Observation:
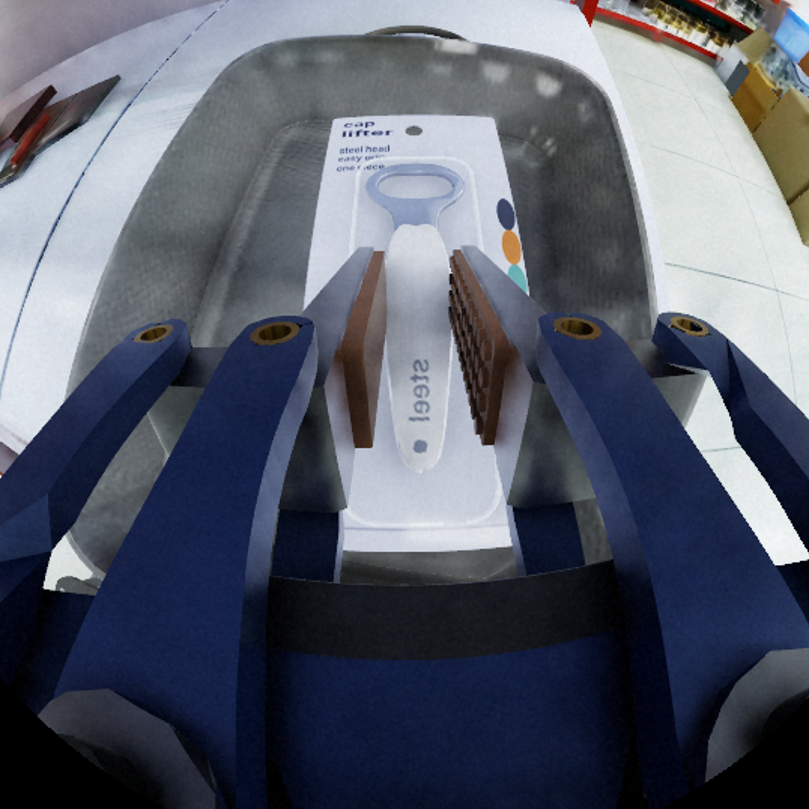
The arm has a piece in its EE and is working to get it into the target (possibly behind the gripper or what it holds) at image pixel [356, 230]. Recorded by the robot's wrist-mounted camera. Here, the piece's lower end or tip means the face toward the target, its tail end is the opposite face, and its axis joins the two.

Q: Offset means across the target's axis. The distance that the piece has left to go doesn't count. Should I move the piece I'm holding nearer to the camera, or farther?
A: I should move it farther.

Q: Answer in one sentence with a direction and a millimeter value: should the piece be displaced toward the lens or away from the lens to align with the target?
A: It should be displaced 26.6 mm away from the lens.

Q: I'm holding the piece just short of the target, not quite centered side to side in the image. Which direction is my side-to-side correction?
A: Leftward.

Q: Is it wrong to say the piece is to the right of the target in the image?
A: No

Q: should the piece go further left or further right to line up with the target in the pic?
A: further left

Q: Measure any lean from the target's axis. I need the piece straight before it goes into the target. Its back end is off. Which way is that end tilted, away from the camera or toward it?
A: Away from the camera.

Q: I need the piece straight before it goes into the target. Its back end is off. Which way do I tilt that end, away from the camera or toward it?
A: Toward the camera.

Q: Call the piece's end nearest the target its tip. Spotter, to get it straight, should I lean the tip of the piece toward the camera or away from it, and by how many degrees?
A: Away from the camera, 2°
